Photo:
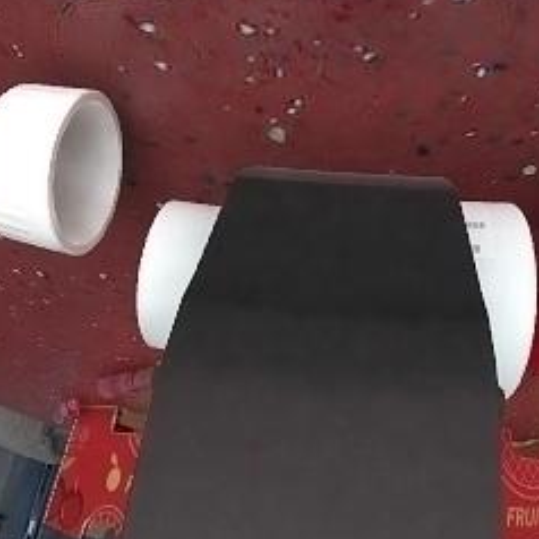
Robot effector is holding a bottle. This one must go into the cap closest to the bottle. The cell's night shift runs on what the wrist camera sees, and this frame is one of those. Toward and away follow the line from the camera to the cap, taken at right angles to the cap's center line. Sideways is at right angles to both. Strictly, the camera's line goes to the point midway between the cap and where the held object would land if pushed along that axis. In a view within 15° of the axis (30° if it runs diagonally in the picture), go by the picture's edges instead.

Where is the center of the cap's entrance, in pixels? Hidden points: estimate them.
(89, 173)

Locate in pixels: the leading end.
(166, 274)

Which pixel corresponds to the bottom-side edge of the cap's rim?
(78, 245)

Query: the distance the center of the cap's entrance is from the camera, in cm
10.8 cm

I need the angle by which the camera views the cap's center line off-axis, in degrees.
64°

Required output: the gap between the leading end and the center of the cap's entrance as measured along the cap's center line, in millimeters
16 mm

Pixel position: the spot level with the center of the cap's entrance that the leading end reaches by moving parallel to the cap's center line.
(80, 257)

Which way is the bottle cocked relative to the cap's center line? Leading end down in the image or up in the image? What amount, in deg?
0°

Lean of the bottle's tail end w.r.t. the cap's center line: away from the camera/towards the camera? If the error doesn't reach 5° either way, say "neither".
neither
